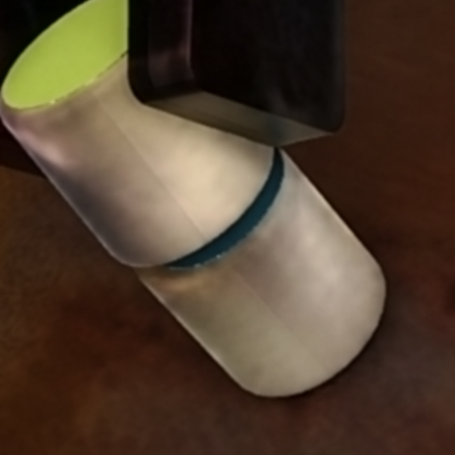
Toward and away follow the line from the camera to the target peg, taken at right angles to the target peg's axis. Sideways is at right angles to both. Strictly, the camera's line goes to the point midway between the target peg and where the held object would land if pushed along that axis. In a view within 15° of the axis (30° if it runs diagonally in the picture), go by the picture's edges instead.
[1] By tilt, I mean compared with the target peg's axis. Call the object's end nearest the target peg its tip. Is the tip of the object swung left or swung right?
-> It's swung left.
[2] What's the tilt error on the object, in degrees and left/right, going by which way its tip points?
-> 3° left
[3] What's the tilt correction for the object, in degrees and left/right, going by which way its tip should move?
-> 3° right
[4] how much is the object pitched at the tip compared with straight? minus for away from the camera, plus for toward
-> +6°
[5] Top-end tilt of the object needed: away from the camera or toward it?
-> The top end needs tilting 6° toward the camera.
